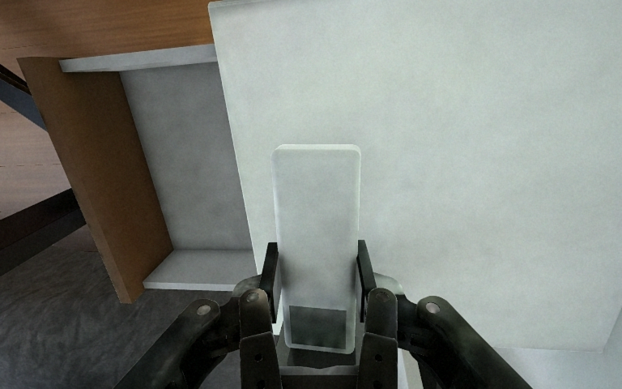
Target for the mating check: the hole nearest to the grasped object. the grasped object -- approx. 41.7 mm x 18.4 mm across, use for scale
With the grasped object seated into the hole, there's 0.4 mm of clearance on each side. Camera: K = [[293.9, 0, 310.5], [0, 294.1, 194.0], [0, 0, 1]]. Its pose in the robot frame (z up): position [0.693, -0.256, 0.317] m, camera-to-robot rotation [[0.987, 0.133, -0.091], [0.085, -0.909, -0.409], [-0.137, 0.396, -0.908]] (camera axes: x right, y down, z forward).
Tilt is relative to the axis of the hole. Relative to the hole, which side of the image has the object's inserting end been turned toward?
Left
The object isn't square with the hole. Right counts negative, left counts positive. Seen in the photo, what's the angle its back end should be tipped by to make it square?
5°
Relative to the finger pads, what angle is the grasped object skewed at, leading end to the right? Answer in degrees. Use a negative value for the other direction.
0
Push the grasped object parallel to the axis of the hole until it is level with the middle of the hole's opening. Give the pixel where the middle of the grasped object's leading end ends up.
(322, 353)
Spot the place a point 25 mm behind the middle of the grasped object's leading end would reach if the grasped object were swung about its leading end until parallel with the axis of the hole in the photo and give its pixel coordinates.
(316, 310)
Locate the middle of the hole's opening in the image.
(321, 356)
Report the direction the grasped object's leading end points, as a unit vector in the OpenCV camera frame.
[0.03, 0.93, 0.36]
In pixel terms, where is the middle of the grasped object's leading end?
(320, 341)
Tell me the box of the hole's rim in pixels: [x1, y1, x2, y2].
[285, 342, 356, 372]
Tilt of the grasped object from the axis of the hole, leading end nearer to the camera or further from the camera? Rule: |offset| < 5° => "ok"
ok
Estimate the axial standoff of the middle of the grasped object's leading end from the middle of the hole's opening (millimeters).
11
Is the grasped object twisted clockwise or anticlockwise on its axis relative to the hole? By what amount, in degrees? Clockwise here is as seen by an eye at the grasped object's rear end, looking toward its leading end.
1° clockwise
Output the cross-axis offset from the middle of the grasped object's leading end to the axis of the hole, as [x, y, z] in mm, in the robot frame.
[0.0, 0.0, 1.8]
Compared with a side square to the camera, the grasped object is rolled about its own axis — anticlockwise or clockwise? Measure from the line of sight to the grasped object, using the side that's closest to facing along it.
clockwise
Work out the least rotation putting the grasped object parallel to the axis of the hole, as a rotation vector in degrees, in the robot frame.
[2, 0, 4]
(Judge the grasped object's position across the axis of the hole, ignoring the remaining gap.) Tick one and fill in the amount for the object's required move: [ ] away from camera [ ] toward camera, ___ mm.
Toward camera, 2 mm
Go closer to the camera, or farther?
Closer.
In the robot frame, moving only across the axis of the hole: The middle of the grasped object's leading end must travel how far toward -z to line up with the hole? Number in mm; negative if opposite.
-2
